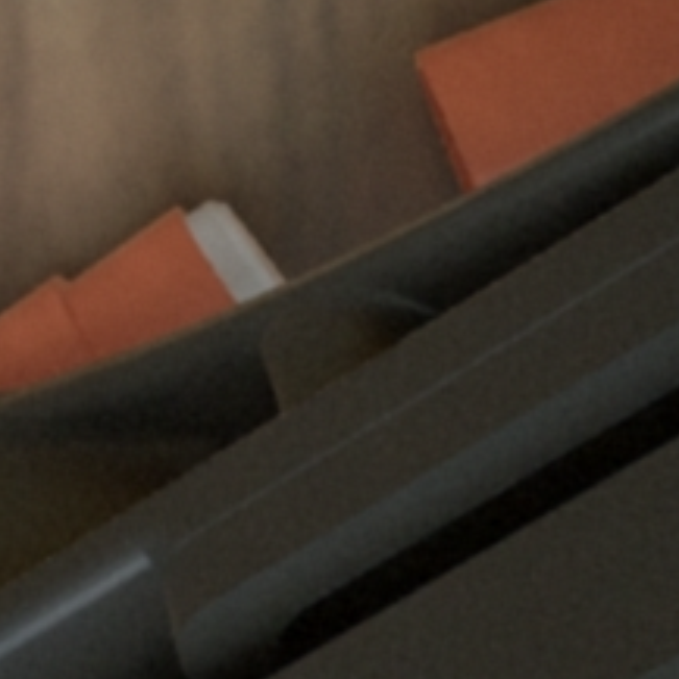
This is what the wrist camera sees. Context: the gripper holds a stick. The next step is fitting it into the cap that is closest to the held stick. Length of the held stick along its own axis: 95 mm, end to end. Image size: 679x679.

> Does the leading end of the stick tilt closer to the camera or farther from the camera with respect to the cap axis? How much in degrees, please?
farther, 1 deg
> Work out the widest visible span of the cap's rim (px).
275 px
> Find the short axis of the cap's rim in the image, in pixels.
12 px
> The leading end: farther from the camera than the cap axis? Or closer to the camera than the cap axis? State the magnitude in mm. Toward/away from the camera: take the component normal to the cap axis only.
Can't tell exactly from this view: somewhere between 4.0 mm closer and 21.0 mm farther. A closer look or another angle would help.
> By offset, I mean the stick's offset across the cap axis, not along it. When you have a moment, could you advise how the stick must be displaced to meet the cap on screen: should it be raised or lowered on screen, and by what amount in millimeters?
Raised, 2.0 mm
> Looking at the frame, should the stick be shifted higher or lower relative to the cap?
Higher
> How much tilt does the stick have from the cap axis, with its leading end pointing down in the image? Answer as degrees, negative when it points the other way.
-14
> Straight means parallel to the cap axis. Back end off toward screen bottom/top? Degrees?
Toward screen bottom, 14°
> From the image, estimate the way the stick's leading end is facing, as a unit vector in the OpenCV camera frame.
[0.81, -0.58, -0.11]
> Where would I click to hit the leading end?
(286, 290)
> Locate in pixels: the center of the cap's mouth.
(470, 193)
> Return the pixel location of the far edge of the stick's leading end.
(290, 288)
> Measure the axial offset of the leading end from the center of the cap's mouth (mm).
17.8 mm
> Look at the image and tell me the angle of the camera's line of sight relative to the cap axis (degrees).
88 deg
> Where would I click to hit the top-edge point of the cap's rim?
(418, 65)
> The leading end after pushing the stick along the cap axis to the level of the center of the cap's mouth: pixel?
(478, 215)
